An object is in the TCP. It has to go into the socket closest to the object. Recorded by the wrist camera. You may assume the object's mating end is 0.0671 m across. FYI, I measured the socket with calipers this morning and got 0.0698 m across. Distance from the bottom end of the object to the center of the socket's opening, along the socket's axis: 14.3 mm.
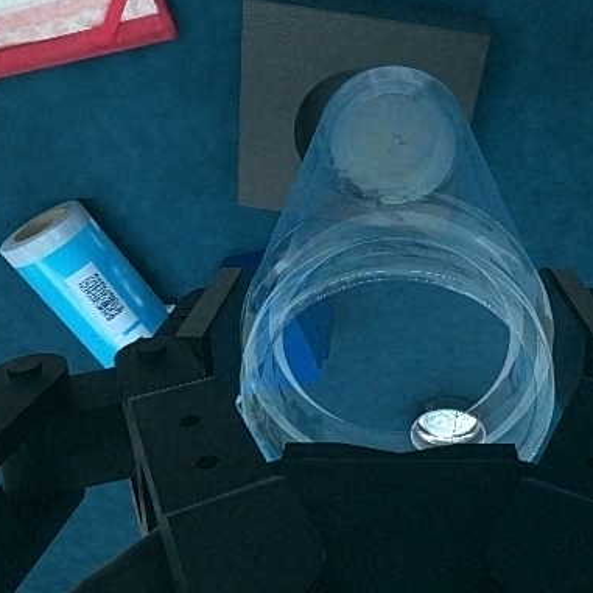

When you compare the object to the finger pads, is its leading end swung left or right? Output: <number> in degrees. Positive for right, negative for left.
0

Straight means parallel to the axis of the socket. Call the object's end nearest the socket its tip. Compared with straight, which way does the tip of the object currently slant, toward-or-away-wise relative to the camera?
Away from the camera

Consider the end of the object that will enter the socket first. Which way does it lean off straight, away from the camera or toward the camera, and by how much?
Away from the camera, 10°

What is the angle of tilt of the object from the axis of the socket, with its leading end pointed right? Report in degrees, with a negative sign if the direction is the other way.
-2

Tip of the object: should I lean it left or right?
Right.

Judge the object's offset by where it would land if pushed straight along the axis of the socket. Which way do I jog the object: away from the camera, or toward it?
away

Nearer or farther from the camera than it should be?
nearer

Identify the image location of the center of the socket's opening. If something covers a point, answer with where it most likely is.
(365, 137)

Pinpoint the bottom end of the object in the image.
(392, 135)

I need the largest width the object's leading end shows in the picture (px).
144 px

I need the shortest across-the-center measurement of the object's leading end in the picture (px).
138 px

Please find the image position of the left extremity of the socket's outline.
(294, 127)

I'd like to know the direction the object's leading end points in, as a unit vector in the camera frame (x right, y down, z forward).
[0.01, -0.35, 0.94]

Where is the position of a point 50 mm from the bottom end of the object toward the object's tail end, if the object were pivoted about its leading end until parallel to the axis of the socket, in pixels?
(387, 189)

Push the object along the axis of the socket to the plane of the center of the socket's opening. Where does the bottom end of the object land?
(394, 122)
